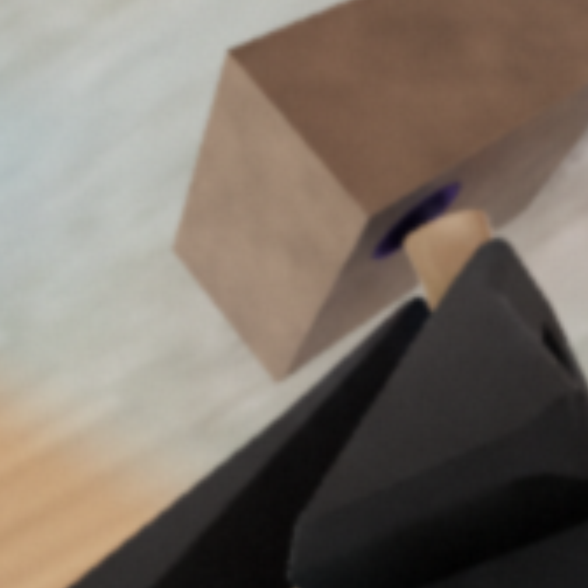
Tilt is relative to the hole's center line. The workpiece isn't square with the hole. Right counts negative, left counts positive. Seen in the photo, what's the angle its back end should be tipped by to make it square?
-20°
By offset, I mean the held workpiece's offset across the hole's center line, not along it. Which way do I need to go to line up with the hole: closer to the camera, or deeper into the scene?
Deeper into the scene.
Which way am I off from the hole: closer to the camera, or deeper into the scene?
Closer to the camera.
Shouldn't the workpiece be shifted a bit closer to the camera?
No
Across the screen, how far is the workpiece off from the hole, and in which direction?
2.3 mm to the right
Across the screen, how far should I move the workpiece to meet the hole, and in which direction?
2.3 mm to the left
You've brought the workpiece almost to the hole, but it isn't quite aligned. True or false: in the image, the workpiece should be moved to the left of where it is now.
True
